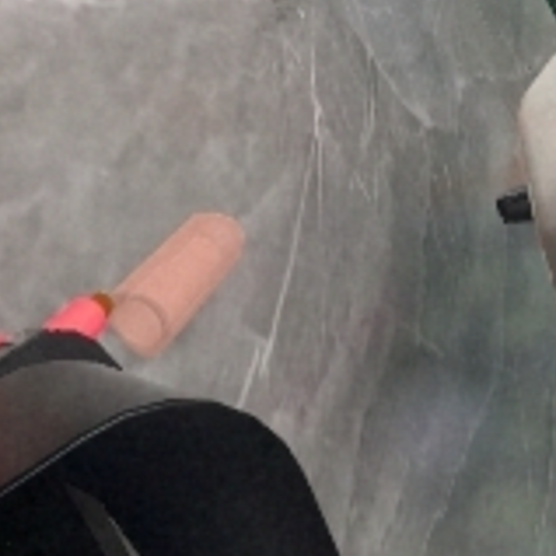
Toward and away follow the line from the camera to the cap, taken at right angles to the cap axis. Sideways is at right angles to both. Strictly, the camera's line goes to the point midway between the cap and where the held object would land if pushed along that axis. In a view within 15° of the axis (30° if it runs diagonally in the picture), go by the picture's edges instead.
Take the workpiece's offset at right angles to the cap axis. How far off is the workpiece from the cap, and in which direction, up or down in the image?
7 mm up
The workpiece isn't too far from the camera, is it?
No, it isn't.
